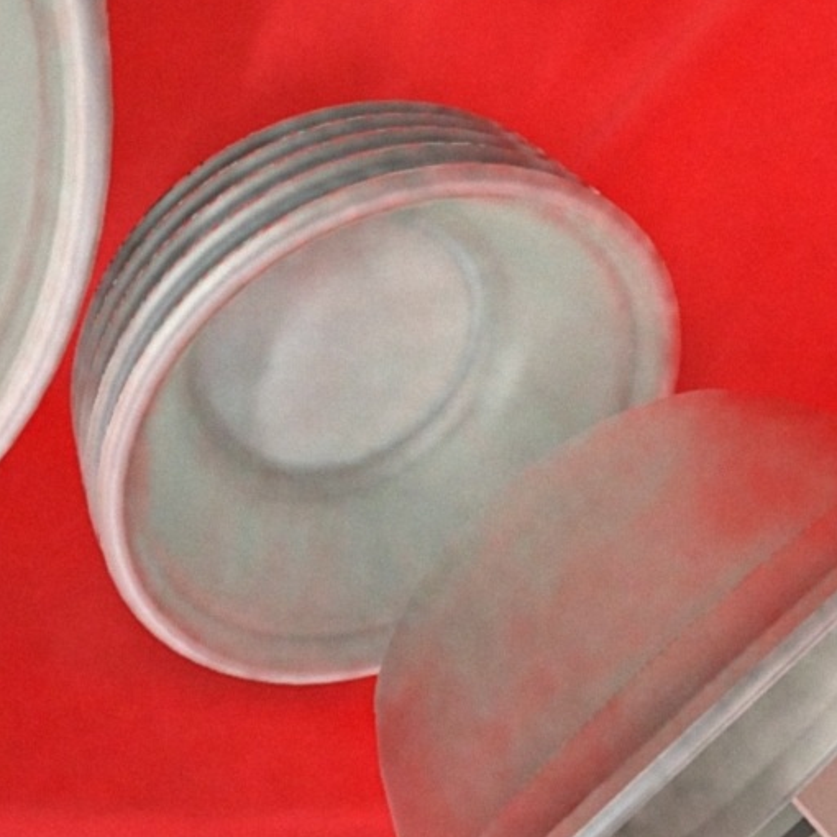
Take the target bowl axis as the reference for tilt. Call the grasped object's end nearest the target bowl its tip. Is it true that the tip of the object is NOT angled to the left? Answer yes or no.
no

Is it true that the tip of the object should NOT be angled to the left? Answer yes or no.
yes

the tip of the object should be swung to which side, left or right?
right

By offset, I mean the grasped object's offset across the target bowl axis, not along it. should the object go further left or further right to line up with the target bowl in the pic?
further left

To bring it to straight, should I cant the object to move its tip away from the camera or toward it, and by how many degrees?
Tip away from the camera, 4°

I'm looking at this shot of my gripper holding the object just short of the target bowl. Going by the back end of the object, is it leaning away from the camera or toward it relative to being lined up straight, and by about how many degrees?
Away from the camera, 4°
